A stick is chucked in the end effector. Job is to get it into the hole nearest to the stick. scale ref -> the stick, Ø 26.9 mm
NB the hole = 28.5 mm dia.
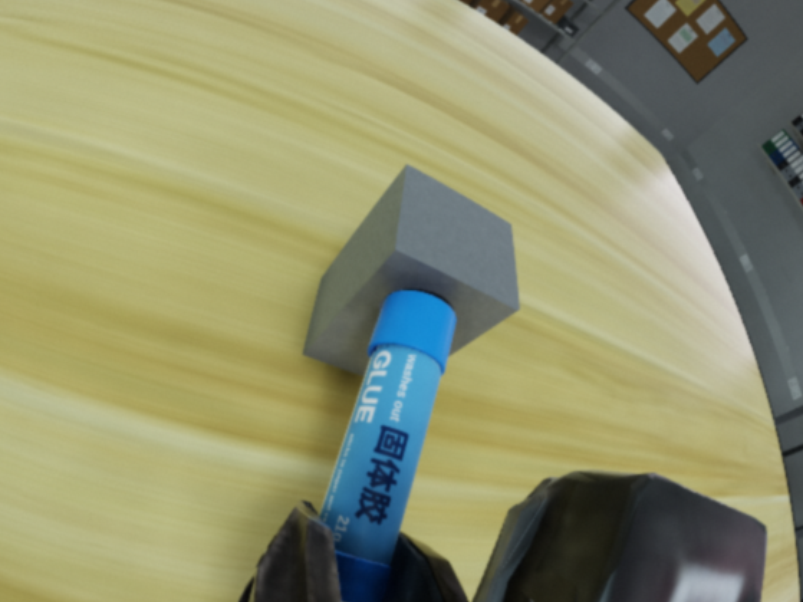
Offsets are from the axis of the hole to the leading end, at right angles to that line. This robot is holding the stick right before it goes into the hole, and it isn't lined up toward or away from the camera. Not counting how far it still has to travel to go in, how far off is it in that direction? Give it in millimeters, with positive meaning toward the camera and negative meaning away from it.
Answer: +8.4 mm
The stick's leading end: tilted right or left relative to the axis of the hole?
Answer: right
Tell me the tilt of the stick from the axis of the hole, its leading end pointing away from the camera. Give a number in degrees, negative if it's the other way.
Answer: -4.2
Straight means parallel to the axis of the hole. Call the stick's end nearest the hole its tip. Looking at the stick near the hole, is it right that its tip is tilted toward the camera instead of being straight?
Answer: Yes
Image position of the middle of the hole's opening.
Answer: [416, 312]
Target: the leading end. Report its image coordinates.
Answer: [420, 311]
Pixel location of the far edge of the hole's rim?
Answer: [414, 333]
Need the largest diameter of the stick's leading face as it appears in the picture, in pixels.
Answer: 75 px
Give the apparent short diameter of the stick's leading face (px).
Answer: 38 px
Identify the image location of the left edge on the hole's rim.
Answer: [378, 309]
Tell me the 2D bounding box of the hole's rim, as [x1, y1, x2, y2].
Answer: [379, 288, 454, 332]
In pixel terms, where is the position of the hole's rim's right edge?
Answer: [454, 315]
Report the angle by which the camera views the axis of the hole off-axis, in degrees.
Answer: 54.2°
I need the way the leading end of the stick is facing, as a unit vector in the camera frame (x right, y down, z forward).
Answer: [0.27, -0.85, 0.45]
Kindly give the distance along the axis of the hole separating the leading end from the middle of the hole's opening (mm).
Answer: 5.7 mm
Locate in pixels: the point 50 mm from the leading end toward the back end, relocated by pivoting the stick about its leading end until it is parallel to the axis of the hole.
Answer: [408, 447]
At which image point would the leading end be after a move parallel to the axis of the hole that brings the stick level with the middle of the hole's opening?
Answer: [421, 299]
